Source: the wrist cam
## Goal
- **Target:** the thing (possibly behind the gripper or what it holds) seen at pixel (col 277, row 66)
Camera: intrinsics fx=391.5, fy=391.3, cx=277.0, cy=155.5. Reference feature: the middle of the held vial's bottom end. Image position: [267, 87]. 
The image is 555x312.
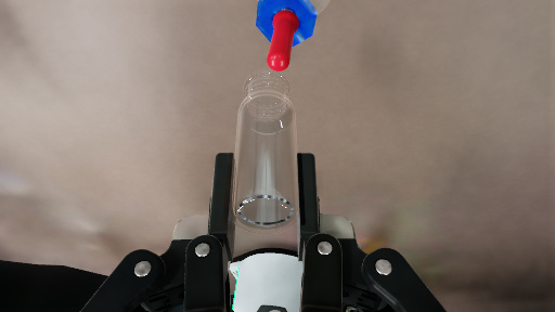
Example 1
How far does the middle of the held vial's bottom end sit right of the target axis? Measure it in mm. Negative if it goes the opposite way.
-3
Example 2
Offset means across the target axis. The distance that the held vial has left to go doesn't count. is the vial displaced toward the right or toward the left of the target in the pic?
toward the left
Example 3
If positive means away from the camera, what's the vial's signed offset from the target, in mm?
-3 mm
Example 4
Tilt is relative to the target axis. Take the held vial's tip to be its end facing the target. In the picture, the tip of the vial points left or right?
left
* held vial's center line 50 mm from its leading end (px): [266, 168]
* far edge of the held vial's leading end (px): [263, 104]
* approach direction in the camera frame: [0.13, -0.76, 0.63]
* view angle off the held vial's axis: 41.5°
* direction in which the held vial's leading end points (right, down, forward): [-0.01, -0.78, 0.62]
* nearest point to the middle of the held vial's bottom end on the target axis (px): [271, 92]
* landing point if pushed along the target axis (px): [272, 61]
